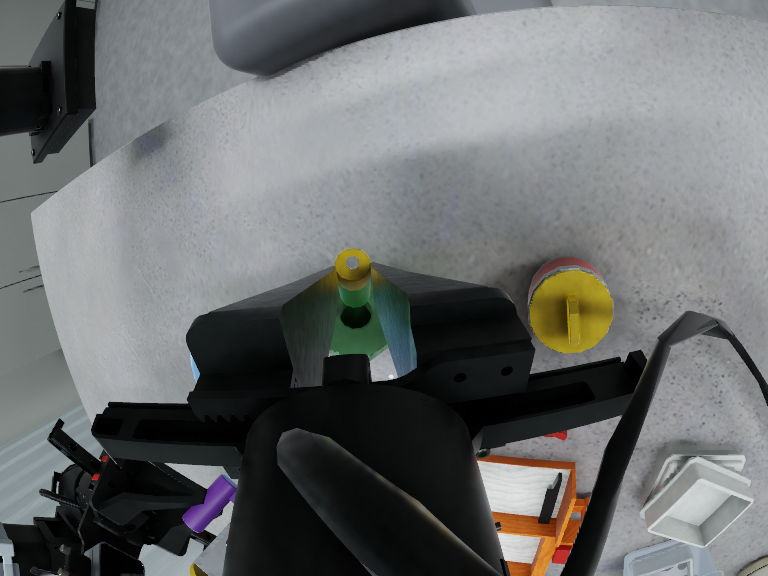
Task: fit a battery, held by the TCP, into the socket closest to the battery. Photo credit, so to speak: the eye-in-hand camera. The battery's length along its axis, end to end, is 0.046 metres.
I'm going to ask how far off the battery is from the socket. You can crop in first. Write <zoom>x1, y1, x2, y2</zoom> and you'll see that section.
<zoom>280, 250, 390, 360</zoom>
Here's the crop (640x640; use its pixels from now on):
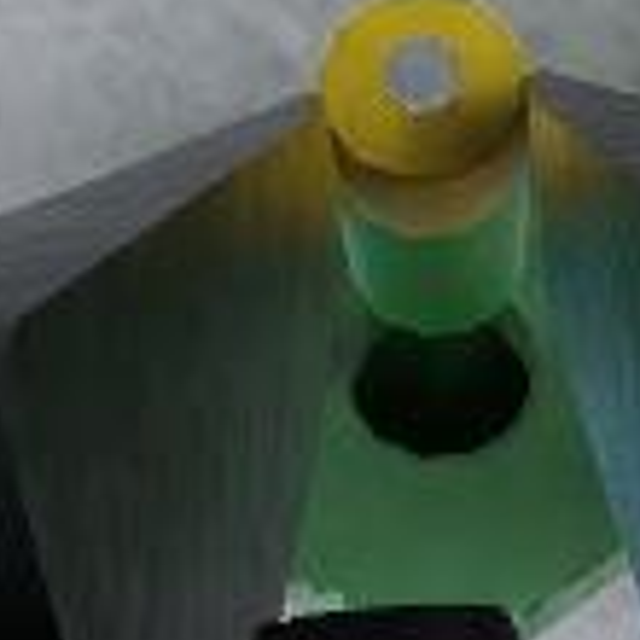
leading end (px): x=437, y=255
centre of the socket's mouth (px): x=438, y=362
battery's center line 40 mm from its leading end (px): x=423, y=101
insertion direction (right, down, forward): [-0.05, 0.31, 0.95]
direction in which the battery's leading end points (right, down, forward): [-0.05, 0.32, 0.95]
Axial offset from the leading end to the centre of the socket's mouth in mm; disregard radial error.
Unclear when looking along the axis: probably 10 to 33 mm. A look from the side would settle it.
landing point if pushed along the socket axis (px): x=440, y=293
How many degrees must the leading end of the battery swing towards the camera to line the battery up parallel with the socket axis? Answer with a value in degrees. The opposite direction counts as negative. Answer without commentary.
-1
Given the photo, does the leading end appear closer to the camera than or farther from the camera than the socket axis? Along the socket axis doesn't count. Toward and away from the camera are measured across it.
farther
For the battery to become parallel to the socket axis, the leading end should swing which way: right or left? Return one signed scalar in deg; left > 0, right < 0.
0
